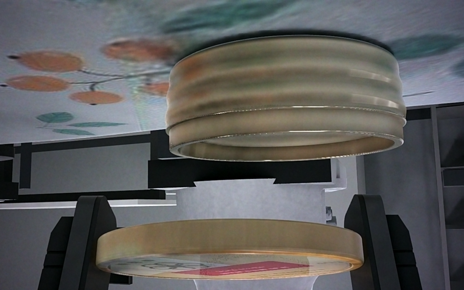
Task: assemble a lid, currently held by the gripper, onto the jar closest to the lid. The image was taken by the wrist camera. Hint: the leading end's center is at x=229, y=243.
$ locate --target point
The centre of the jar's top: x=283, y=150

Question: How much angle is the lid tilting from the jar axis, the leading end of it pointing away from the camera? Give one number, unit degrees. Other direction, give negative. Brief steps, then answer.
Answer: Leading end at x=229, y=243
10 mm back along its center line: x=230, y=279
If it were straight, that would be at x=230, y=279
The difference has a component of 1.3 px toward the camera
At about 0.57 px/mm, that's 1.3 / 0.57 = 2.3 mm
Its back end leans asin(2.3 / 10) = 13° that way, so its leading end points away from the camera
Answer: 13
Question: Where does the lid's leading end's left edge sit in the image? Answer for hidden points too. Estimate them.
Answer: x=104, y=246
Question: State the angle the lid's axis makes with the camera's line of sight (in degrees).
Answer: 82
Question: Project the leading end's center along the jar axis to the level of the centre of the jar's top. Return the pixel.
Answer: x=228, y=148
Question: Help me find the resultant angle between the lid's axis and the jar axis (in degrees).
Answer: 13
